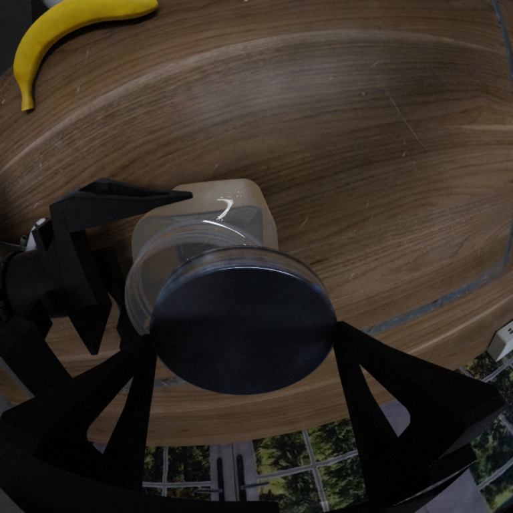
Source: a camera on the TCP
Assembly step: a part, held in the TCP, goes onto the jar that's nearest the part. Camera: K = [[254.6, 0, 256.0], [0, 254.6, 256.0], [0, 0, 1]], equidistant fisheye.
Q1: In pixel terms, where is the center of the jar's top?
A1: (201, 315)
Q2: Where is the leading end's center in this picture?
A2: (243, 324)
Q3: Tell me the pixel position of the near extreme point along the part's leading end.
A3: (253, 244)
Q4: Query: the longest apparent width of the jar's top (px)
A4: 159 px
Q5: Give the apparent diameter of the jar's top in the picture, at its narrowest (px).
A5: 123 px
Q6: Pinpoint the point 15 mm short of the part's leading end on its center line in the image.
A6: (243, 347)
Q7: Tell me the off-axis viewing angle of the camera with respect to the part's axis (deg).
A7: 43°
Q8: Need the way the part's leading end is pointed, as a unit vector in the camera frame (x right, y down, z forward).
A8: [-0.06, -0.47, 0.88]
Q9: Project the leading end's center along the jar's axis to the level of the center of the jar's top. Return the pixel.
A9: (243, 322)
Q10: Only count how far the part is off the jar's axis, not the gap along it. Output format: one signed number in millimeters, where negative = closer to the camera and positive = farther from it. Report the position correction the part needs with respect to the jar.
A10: -2.8
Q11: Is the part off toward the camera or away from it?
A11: away
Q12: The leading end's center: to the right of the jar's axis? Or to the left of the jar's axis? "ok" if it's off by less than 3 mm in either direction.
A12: right
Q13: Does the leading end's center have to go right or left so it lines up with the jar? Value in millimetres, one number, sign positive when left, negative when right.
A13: 20.6
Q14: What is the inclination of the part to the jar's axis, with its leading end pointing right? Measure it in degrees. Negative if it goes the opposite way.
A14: 1
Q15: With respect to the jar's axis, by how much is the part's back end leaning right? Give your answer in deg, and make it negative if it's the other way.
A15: -1
